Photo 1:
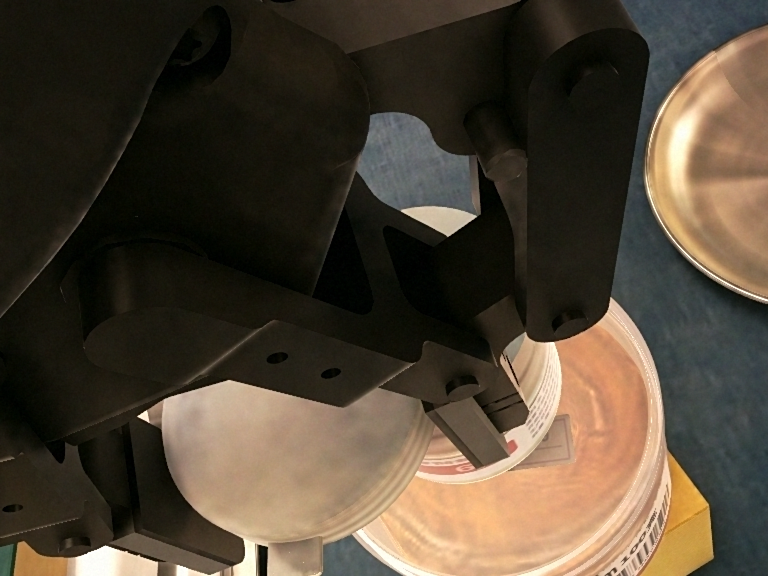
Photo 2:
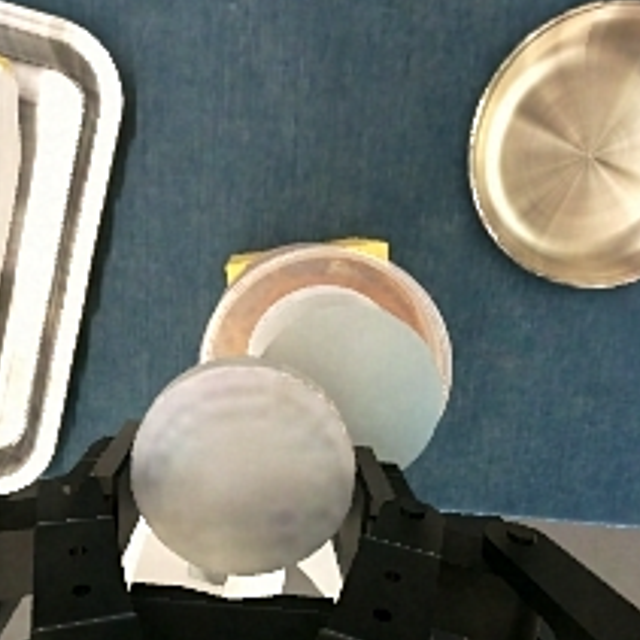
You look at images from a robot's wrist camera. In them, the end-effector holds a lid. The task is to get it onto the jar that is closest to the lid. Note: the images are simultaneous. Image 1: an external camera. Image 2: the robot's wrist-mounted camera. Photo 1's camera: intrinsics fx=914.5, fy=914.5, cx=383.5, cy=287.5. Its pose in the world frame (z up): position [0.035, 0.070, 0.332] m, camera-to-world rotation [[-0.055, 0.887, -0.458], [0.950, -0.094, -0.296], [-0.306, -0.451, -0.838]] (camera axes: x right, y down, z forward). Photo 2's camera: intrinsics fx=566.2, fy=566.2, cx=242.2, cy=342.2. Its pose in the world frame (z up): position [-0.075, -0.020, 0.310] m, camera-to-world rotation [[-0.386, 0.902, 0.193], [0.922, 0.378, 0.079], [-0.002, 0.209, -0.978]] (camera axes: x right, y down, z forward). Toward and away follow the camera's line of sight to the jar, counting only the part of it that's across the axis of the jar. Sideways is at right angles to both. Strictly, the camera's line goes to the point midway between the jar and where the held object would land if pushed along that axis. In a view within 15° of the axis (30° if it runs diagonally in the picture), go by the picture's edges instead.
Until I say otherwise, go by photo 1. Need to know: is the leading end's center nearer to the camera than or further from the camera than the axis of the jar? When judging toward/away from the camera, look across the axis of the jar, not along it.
nearer
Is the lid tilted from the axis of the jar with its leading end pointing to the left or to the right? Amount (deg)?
1 deg right
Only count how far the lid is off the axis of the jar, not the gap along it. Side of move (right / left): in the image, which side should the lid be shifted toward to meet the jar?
Right
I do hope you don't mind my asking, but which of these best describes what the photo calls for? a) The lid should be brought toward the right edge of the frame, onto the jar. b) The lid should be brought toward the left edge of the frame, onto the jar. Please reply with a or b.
a
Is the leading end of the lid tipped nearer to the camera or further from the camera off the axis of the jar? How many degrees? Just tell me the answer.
1 deg nearer
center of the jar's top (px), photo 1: (410, 309)
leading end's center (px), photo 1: (307, 411)
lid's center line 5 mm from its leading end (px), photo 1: (296, 402)
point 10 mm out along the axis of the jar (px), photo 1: (395, 286)
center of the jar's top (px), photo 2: (345, 401)
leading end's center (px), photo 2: (243, 458)
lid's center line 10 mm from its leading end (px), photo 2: (242, 475)
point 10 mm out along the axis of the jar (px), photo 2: (352, 414)
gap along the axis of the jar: 4 mm
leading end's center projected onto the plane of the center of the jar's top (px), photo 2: (243, 451)
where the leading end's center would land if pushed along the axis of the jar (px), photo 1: (316, 418)
